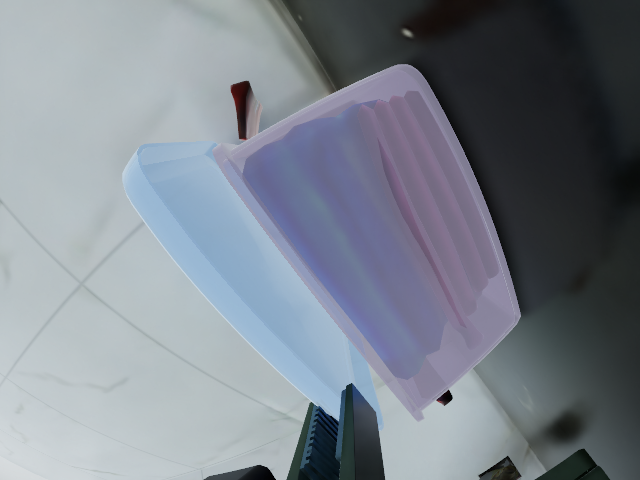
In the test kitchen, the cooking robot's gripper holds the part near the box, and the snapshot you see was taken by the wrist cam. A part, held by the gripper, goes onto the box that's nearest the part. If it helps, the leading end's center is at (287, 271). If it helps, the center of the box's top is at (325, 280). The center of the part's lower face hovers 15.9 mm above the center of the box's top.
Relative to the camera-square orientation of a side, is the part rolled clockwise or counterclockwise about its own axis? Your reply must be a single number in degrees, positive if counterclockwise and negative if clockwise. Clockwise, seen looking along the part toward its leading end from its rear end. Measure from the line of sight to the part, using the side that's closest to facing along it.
-18
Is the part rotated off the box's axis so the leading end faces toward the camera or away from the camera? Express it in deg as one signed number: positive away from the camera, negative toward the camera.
-6
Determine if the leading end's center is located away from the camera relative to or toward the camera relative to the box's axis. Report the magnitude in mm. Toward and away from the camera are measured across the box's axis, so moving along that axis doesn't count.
Can't tell exactly from this view: probably between 5.0 mm toward and 16.0 mm away. I'd look again from closer, or from another side.
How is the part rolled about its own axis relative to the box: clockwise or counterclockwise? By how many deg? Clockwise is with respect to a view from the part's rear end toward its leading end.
2° counterclockwise
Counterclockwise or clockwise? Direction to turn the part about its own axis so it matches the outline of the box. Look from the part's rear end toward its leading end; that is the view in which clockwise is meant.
clockwise
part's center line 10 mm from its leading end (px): (274, 280)
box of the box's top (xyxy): [201, 145, 424, 429]
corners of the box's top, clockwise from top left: (201, 145), (243, 149), (371, 328), (424, 429)
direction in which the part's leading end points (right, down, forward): [0.82, -0.56, -0.15]
